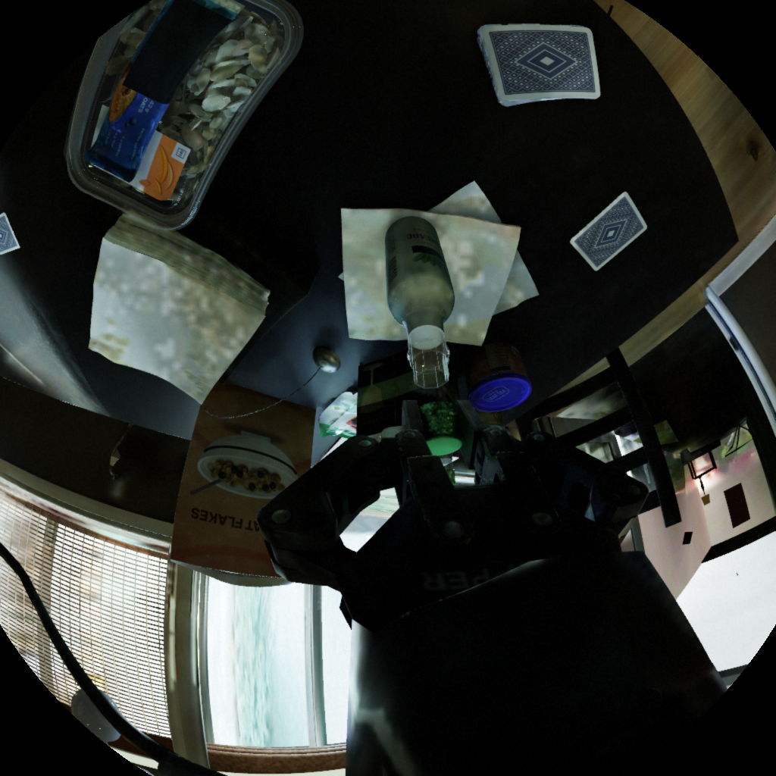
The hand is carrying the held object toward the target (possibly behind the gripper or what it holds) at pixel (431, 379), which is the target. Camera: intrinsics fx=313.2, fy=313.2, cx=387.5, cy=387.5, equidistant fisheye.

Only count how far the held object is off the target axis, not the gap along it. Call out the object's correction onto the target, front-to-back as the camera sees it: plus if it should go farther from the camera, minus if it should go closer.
-3.0 mm
